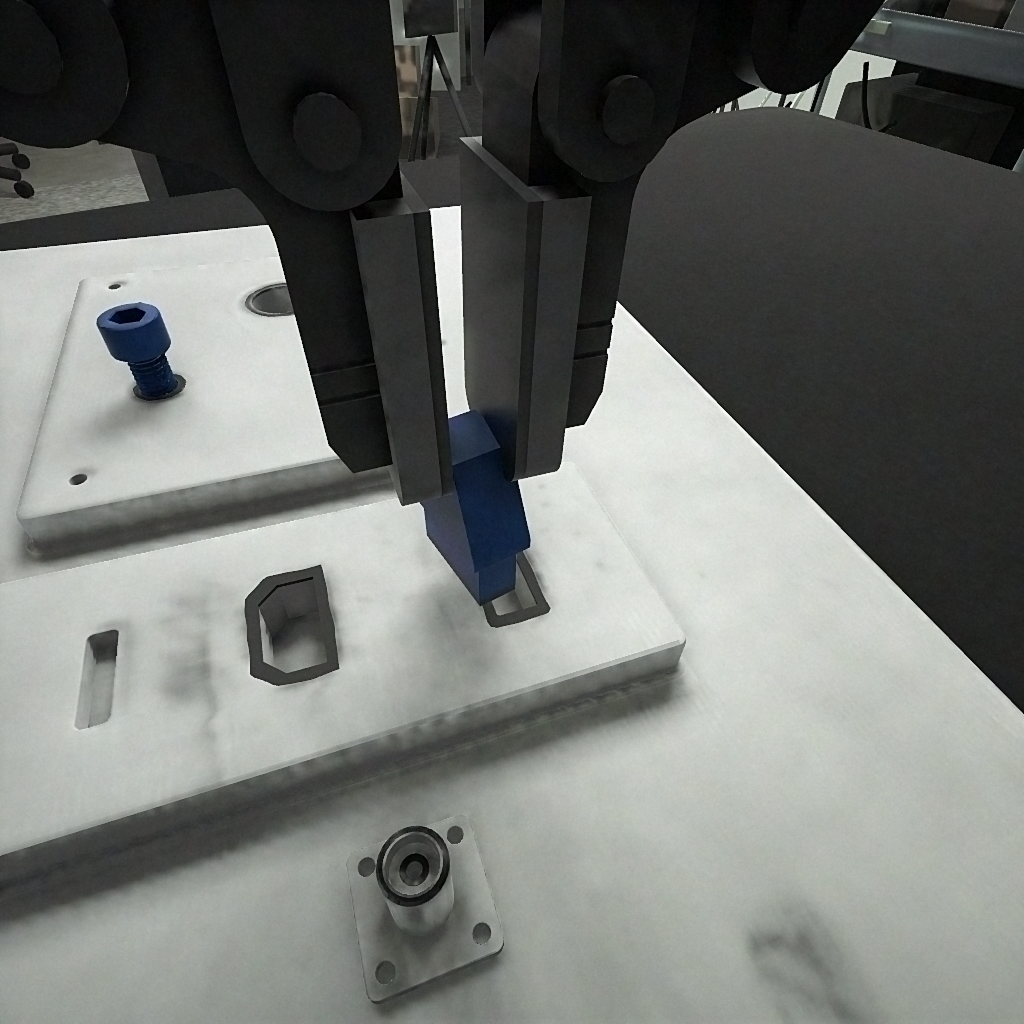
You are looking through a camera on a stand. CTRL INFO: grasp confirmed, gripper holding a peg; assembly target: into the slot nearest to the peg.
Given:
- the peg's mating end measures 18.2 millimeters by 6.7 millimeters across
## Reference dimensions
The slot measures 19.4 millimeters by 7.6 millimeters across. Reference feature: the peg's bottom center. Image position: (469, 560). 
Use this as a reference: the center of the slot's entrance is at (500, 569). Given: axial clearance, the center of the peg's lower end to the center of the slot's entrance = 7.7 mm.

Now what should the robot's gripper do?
Twist the peg 13° clockwise, as seen from its tail end. Shift the peg 5.3 mm to the right and 4.5 mm away from the viewer. Then guide it straight in.
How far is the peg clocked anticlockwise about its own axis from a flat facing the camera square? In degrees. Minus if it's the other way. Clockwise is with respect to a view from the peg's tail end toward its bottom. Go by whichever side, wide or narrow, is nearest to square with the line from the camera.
28
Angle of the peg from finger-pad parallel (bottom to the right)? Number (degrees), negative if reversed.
0
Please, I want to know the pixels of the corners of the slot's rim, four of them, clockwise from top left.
(464, 536), (502, 527), (539, 605), (497, 616)
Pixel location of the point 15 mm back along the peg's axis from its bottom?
(466, 494)
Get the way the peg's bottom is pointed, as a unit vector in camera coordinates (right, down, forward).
[-0.02, 0.72, 0.69]
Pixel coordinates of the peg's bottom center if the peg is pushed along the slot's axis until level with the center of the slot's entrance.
(470, 589)
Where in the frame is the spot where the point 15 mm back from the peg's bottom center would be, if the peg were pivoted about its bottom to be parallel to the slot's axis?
(467, 495)
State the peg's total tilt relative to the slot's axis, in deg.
1
